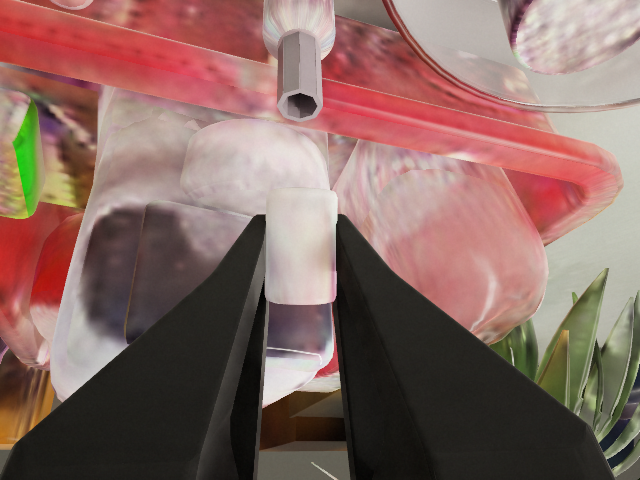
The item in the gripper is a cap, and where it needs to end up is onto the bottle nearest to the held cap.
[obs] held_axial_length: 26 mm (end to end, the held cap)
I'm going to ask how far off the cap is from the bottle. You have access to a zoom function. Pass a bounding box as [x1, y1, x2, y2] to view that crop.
[100, 0, 470, 370]
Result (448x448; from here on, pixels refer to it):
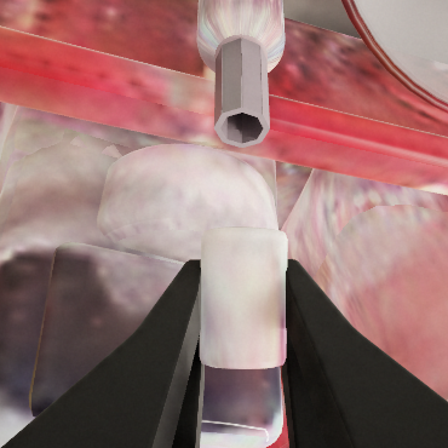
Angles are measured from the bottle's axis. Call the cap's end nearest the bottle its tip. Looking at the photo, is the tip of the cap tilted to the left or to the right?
To the right.
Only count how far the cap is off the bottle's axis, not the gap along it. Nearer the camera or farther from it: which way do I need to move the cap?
Farther from it.
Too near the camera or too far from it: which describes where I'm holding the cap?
Too near the camera.
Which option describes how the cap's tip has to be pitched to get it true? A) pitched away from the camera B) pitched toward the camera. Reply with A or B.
A
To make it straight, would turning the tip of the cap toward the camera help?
No
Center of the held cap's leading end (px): (244, 231)
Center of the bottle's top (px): (242, 128)
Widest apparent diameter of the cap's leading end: 86 px
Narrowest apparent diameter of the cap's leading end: 11 px
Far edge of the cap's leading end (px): (245, 236)
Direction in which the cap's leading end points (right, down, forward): [0.01, -1.00, 0.03]
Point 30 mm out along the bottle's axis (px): (243, 238)
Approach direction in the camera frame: [-0.03, -0.88, 0.47]
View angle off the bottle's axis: 46°
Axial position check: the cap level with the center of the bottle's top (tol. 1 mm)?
No
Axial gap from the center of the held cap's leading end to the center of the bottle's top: 31.9 mm
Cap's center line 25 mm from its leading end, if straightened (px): (246, 351)
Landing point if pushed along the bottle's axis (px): (243, 112)
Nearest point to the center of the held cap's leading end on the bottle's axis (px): (243, 245)
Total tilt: 27°
